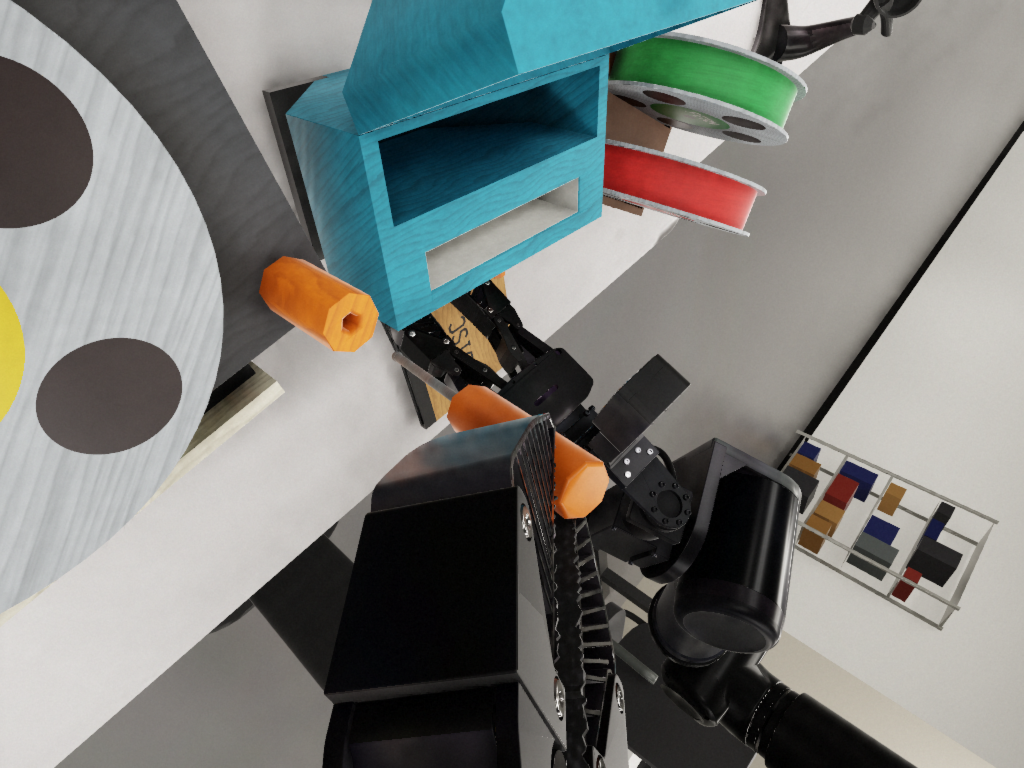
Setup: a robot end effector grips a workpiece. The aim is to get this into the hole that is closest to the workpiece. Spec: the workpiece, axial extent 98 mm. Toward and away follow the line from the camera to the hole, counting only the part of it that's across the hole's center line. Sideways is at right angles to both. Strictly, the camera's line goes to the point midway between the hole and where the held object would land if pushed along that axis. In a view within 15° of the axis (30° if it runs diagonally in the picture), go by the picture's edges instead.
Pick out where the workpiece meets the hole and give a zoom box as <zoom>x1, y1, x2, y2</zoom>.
<zoom>300, 230, 490, 420</zoom>
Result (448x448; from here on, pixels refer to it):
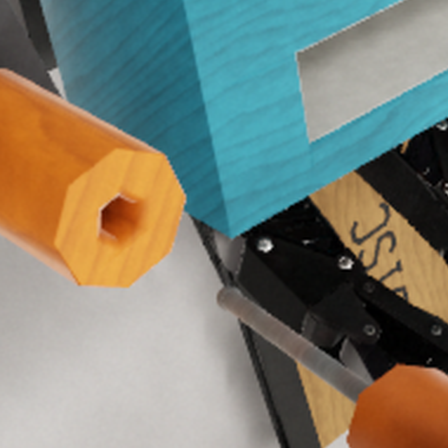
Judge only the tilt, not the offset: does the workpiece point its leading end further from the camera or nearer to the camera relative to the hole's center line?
Further
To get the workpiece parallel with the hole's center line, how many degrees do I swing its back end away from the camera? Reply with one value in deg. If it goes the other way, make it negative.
+15
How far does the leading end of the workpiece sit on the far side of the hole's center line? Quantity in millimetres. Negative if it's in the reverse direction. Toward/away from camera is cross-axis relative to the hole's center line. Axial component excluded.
+3
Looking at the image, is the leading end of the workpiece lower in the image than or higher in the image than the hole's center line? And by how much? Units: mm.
Lower, 2 mm
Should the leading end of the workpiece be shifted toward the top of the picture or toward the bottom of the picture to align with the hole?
Up
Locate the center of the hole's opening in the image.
(123, 220)
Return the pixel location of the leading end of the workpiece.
(223, 294)
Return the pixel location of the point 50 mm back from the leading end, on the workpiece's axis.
(405, 425)
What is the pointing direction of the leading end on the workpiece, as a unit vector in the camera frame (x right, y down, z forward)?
[-0.57, -0.34, 0.74]
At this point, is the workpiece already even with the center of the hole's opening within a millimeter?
No
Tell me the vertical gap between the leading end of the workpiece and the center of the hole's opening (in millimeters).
23 mm
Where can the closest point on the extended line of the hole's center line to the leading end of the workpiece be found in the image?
(218, 277)
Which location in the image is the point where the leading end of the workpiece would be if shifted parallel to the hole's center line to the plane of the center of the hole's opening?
(128, 236)
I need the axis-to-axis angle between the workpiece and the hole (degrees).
15 deg
